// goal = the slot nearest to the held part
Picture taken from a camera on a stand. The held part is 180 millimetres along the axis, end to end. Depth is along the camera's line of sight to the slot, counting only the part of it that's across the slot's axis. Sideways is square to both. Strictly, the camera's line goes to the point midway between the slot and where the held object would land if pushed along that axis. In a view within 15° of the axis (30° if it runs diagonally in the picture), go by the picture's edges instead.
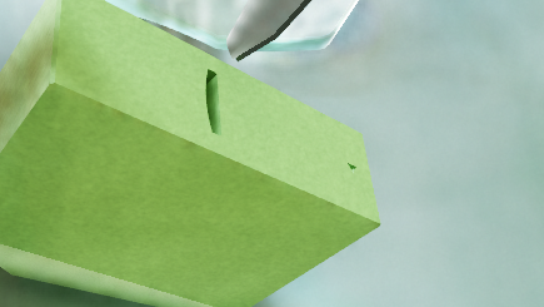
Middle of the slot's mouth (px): (212, 100)
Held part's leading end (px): (230, 49)
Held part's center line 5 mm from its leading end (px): (250, 27)
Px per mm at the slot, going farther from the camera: 3.1
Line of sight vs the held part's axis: 68°
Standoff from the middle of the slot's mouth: 13.5 mm
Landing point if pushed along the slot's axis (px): (185, 96)
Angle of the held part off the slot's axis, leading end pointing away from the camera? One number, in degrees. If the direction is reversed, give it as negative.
-8
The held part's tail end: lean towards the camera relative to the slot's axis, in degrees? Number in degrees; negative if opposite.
-8
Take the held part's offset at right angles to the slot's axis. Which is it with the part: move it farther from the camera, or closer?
Move it farther from the camera, 5.3 mm.
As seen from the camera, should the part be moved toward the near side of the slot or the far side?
far
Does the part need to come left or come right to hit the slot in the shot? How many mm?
Right, 4.0 mm
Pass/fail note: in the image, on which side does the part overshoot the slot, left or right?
Left
